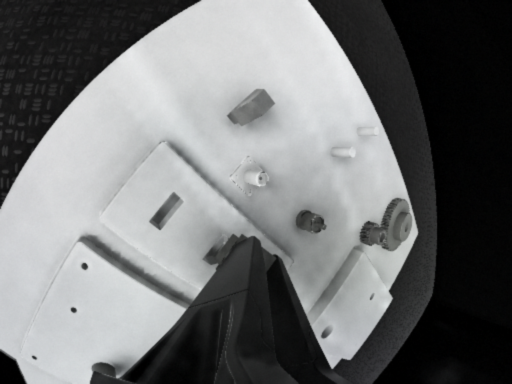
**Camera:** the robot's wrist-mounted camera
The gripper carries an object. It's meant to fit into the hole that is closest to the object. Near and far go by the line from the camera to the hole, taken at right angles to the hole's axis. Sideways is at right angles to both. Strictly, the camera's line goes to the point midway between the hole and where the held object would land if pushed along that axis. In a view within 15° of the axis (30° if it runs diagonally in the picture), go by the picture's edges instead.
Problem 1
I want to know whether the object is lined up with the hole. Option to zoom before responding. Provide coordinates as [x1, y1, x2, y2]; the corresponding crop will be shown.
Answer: [190, 190, 290, 290]
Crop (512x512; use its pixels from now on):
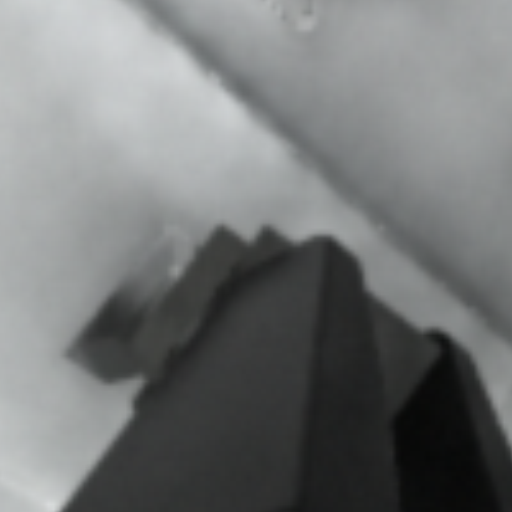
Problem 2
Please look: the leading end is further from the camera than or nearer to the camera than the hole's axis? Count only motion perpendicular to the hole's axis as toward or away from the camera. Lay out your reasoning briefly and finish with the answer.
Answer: Leading end at x=198, y=308, hole at x=148, y=313
Gap along the axis ≈ 11.6 mm
Pushed straight in, it lands at x=157, y=269
Its miss has a component of 24.8 px nearer to the camera
Scale that way ≈ 7.9 px/mm
Offset = 24.8 / 7.9 = 3.1 mm
Answer: Nearer
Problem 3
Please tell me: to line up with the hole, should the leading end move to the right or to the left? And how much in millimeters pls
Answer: 4.1 mm left
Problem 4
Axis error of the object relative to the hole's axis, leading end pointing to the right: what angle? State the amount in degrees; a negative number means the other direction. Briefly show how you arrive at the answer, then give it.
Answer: Leading end at x=198, y=308
10 mm back along its center line: x=241, y=345
If it were straight, that would be at x=240, y=346
The difference has a component of 1.6 px to the right
At about 10.57 px/mm, that's 1.6 / 10.57 = 0.2 mm
Its tail end leans asin(0.2 / 10) = 1° that way, so its leading end points to the left
Answer: -1
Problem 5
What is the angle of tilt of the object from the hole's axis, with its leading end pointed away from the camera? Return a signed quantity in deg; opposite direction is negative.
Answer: 0
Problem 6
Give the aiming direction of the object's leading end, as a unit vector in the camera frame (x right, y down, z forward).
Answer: [-0.50, -0.13, 0.86]
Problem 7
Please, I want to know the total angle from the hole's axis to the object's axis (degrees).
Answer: 1
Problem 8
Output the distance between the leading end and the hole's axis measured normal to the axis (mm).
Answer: 5.2
